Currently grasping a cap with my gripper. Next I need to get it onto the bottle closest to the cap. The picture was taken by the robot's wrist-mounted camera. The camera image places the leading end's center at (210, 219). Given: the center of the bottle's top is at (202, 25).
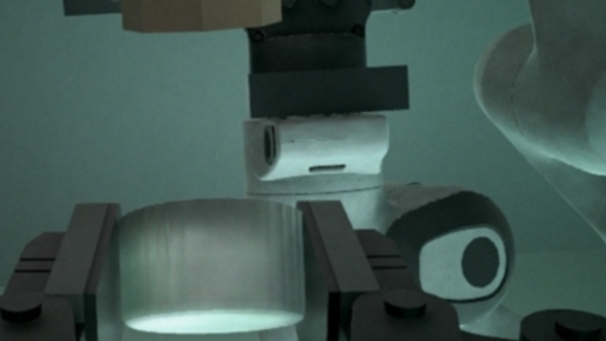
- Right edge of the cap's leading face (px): (303, 215)
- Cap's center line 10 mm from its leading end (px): (213, 282)
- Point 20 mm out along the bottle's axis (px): (209, 157)
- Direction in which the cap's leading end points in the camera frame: [-0.03, -0.97, 0.25]
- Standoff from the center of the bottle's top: 29.9 mm
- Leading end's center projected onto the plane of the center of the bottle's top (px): (200, 25)
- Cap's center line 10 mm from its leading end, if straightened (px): (213, 280)
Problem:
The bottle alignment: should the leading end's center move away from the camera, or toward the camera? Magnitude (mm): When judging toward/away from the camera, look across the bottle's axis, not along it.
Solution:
Unclear from this view: probably between 2.0 mm toward and 9.0 mm away. A closer look or another angle would help.
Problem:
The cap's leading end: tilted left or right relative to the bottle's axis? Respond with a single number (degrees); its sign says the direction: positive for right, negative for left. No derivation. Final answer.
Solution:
1
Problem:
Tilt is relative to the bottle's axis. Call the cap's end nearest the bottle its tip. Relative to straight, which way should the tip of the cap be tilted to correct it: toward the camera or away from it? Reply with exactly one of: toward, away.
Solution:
toward
